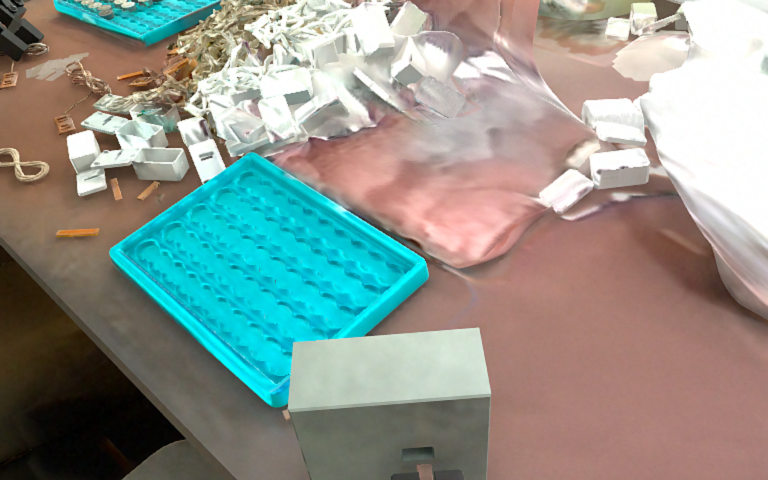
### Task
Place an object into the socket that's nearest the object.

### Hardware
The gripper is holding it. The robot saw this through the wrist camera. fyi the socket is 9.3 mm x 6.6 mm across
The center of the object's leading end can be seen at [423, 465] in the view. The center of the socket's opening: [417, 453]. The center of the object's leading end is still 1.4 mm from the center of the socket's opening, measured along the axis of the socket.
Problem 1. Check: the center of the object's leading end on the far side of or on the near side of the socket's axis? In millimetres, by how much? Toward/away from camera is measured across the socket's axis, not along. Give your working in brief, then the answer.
Leading end at [423, 465], socket at [417, 453]
Gap along the axis ≈ 1.4 mm
Pushed straight in, it lands at [423, 460]
Its miss has a component of 7.1 px to the far side
Scale that way ≈ 1.86 px/mm
Offset = 7.1 / 1.86 = 3.8 mm
So: 3.8 mm to the far side
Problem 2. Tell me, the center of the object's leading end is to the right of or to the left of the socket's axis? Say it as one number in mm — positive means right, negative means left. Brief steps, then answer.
Leading end at [423, 465], socket at [417, 453]
Gap along the axis ≈ 1.4 mm
Pushed straight in, it lands at [423, 460]
Its miss has a component of 5.5 px right
Scale that way ≈ 3.62 px/mm
Offset = 5.5 / 3.62 = 1.5 mm
So: 1.5
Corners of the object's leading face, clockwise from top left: [416, 464], [431, 463], [431, 465], [416, 466]
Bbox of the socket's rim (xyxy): [399, 446, 434, 461]
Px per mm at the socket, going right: 3.6
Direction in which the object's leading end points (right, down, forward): [-0.04, -0.74, 0.67]
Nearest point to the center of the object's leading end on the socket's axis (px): [417, 458]
